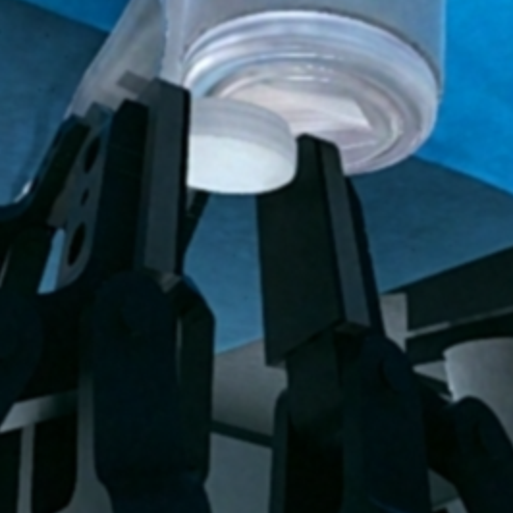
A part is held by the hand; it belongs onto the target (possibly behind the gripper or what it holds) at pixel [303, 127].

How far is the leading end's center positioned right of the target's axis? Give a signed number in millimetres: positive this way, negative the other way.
-16.2
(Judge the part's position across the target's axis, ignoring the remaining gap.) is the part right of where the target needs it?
no
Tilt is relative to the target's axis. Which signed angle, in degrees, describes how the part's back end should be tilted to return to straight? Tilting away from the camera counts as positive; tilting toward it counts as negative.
-4°
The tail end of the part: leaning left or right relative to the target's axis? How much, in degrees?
2 degrees right
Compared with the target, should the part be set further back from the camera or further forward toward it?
Further back
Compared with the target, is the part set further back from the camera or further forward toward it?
Further forward
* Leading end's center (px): (225, 127)
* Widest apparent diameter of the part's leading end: 131 px
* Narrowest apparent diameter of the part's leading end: 55 px
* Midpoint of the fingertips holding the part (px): (225, 161)
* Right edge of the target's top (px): (397, 141)
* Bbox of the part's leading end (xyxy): [161, 96, 290, 153]
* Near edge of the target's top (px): (313, 77)
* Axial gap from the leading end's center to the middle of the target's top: 3.7 mm
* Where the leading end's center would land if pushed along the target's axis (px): (228, 111)
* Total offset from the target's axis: 16.4 mm
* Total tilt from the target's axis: 5 degrees
